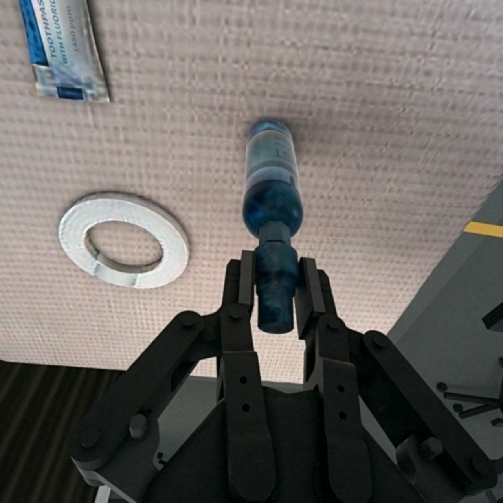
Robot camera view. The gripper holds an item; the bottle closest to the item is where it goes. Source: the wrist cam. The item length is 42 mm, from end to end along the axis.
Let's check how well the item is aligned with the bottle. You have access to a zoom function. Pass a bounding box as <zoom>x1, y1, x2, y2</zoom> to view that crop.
<zoom>170, 160, 340, 330</zoom>
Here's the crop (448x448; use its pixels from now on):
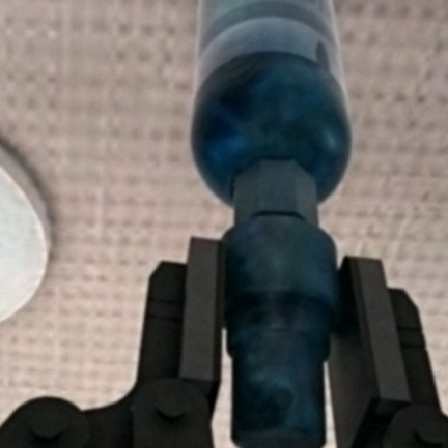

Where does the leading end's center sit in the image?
(277, 247)

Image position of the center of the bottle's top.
(275, 243)

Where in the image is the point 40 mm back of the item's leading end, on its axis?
(273, 433)

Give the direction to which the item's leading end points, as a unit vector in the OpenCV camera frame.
[0.06, -0.83, 0.56]

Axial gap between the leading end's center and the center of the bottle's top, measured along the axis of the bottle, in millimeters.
4 mm

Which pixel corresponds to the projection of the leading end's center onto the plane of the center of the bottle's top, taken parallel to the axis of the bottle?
(277, 235)

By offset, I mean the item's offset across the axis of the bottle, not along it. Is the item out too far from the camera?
No

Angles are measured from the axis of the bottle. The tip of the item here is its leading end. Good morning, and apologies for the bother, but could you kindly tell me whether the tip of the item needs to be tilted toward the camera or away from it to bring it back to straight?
Away

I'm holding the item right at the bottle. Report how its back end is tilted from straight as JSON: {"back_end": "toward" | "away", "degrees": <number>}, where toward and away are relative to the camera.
{"back_end": "away", "degrees": 12}

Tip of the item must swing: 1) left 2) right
1
